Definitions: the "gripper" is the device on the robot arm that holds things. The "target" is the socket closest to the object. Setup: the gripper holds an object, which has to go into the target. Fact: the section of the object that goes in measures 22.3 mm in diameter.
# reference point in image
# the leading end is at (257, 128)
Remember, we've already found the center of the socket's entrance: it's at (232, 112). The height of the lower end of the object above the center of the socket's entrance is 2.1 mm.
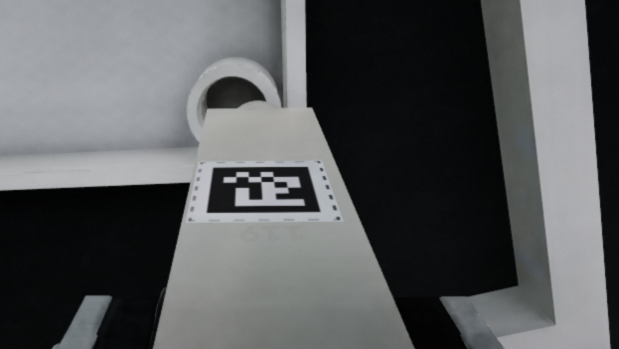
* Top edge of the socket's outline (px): (232, 76)
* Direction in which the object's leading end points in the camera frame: [0.01, -0.40, 0.91]
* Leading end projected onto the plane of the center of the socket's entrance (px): (257, 126)
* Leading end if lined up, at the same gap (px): (232, 113)
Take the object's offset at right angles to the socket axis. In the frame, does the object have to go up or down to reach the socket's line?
It has to go up in the frame.
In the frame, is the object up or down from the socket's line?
It's down from the line in the frame.
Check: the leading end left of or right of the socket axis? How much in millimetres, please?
Right, 8.6 mm
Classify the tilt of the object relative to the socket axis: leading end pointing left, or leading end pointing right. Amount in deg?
Left, 1°
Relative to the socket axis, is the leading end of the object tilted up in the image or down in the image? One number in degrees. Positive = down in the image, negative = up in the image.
-6
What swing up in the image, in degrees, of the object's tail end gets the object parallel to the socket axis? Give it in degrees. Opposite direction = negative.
6
